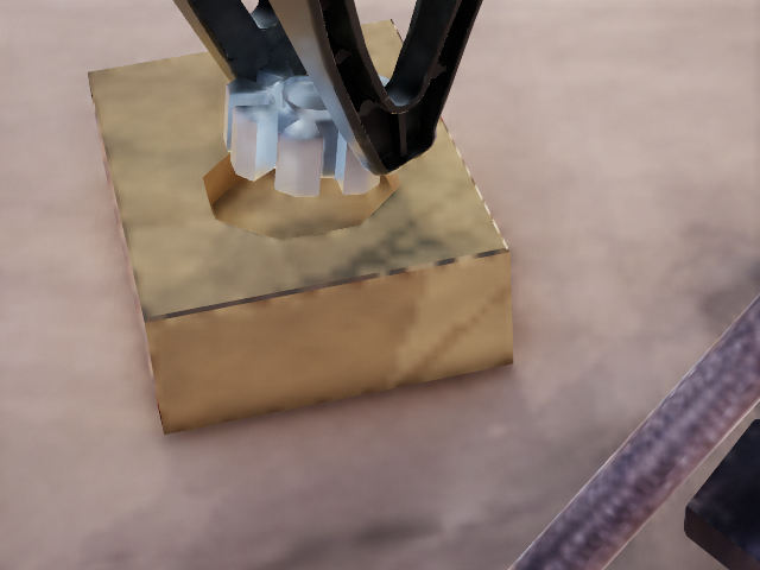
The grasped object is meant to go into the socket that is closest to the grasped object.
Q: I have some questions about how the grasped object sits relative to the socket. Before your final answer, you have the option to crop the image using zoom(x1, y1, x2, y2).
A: zoom(100, 0, 530, 430)
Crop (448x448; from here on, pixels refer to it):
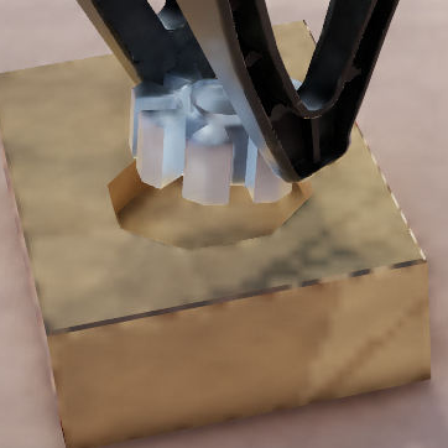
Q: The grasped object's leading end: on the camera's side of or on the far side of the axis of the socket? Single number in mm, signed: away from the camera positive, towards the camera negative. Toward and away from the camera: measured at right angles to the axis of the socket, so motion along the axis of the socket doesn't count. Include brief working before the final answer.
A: Bottom at (221, 162), socket at (209, 188)
Gap along the axis ≈ 10.4 mm
Pushed straight in, it lands at (226, 211)
Its miss has a component of 24.5 px towards the camera
Scale that way ≈ 3.15 px/mm
Offset = 24.5 / 3.15 = 7.8 mm
Final answer: -7.8
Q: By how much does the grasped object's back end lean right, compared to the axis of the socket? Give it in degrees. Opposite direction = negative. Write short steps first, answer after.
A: Bottom at (221, 162)
10 mm back along its center line: (225, 110)
If it were straight, that would be at (216, 112)
The difference has a component of 9.0 px right
At about 5.88 px/mm, that's 9.0 / 5.88 = 1.5 mm
Its back end leans asin(1.5 / 10) = 9° that way, so its bottom points left
Final answer: 9
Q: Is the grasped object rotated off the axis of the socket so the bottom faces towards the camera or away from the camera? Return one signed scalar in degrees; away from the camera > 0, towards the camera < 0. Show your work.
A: If it were straight, the grasped object would be seen about 57° from end-on
It's seen about 62° from end-on
Its back end leans 62 - 57 = 5° away from the camera, so its bottom points towards the camera
Final answer: -5
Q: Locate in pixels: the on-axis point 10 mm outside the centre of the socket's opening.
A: (204, 141)
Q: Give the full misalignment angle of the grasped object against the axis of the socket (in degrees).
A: 10°
